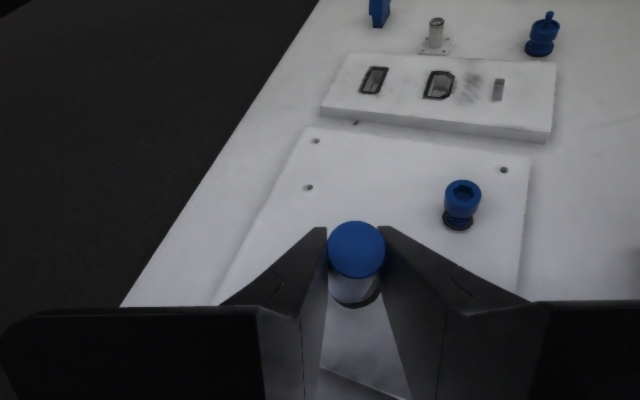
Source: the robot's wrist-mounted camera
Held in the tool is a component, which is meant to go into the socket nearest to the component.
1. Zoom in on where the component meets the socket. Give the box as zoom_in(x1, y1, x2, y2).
zoom_in(260, 180, 420, 340)
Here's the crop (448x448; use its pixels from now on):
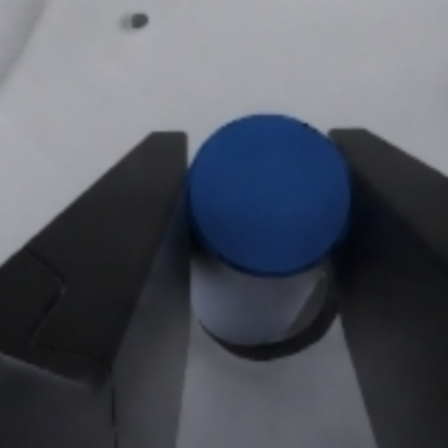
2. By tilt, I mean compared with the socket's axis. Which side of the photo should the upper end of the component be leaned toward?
The left.
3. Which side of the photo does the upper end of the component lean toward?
The right.
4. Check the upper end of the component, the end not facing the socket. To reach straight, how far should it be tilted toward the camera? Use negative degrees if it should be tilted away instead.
-13.4°
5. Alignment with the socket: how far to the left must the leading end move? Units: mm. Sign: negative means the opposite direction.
-2.9
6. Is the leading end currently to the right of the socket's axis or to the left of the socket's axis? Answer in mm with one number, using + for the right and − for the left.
-2.9
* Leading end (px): (245,287)
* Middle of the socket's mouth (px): (266,283)
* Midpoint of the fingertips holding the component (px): (248,175)
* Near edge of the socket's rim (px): (287,339)
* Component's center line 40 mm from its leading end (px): (263,216)
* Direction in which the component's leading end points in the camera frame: [0.03, 0.39, 0.92]
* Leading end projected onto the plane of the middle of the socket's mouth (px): (248,294)
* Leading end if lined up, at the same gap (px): (264,276)
